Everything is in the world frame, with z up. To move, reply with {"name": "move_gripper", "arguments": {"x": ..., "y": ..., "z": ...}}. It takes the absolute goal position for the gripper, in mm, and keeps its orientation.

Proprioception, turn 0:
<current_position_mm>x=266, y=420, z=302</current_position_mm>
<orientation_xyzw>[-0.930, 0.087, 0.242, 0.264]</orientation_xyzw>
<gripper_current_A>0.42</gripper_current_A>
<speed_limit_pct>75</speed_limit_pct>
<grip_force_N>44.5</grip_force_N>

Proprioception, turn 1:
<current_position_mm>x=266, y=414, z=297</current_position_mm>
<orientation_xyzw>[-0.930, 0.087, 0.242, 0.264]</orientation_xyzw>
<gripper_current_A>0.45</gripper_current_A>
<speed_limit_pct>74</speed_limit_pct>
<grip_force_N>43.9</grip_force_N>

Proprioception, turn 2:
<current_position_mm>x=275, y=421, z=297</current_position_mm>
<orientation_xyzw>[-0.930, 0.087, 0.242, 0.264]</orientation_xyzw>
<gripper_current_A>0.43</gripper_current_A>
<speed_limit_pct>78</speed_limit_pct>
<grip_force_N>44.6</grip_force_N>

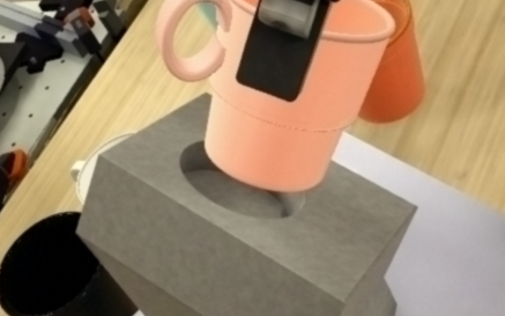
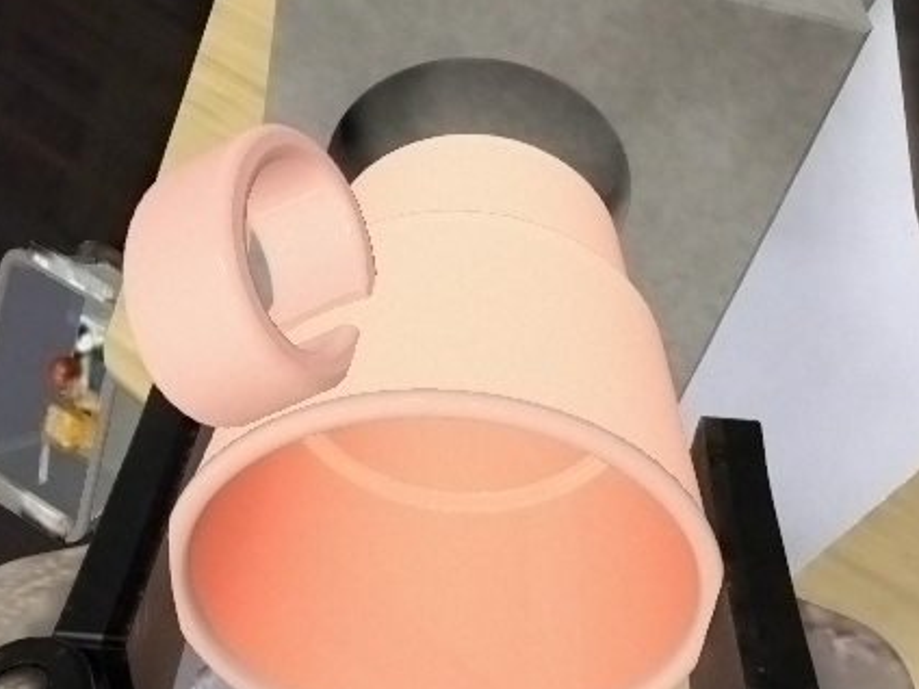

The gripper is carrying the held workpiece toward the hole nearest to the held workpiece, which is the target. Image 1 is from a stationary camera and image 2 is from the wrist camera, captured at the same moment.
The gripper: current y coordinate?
421
